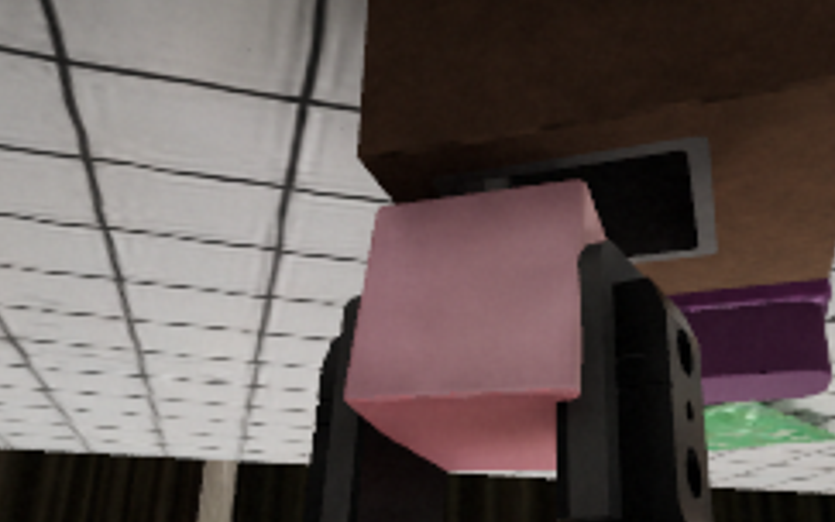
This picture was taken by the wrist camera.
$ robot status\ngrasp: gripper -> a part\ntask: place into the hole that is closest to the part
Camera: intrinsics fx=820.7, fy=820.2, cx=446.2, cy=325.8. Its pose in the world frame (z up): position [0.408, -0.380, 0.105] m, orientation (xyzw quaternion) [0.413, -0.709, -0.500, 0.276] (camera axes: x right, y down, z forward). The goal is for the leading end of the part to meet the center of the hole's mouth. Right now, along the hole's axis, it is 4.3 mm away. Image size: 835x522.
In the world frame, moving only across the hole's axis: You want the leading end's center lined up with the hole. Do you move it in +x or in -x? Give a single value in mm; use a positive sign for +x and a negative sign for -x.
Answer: -4.3
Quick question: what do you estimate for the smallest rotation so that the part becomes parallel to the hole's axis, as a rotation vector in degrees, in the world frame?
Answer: [1, -8, 0]
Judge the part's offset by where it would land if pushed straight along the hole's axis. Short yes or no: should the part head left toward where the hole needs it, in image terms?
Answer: No
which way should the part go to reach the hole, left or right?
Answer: right
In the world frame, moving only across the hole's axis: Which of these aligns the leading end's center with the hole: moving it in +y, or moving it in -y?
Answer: -y
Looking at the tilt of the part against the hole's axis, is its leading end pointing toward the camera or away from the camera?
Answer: Away
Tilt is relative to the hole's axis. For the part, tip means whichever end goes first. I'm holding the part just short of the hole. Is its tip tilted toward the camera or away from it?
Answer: Away from the camera.
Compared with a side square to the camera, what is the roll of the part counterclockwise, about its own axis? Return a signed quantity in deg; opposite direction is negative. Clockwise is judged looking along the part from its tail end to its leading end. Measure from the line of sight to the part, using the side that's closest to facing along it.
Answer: 20.0
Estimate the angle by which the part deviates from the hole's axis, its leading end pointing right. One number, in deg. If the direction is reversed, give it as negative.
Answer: 4.1
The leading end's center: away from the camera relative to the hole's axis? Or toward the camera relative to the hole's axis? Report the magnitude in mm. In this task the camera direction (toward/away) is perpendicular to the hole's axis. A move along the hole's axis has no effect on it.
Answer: 0.8 mm away
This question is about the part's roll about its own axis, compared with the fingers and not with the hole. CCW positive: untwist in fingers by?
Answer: +10.9°
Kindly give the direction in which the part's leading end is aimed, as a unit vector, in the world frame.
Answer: [-0.14, -0.02, -0.99]
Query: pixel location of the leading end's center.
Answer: [506, 248]
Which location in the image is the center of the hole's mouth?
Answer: [585, 219]
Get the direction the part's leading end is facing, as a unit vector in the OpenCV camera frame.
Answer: [0.11, -0.89, 0.45]
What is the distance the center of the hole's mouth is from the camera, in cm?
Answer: 13.6 cm
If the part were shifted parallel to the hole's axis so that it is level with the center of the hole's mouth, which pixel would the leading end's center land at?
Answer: [506, 224]
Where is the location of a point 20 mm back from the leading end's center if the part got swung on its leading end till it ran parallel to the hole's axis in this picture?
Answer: [507, 365]
